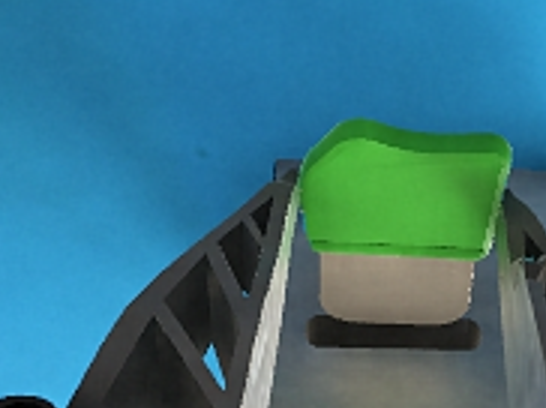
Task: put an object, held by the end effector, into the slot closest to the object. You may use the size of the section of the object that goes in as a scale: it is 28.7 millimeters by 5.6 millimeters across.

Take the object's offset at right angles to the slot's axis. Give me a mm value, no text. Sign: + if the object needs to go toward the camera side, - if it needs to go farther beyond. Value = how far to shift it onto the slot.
-2
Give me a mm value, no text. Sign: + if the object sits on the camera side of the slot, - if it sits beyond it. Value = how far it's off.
2
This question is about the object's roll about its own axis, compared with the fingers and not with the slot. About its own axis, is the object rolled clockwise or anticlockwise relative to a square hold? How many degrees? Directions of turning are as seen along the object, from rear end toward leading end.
0°
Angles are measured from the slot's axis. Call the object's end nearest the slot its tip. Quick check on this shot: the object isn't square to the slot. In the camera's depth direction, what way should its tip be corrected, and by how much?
Toward the camera, 13°
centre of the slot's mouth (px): (394,332)
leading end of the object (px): (393,323)
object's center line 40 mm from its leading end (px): (403,170)
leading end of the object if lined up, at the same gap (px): (395,315)
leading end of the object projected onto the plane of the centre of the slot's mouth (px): (392,339)
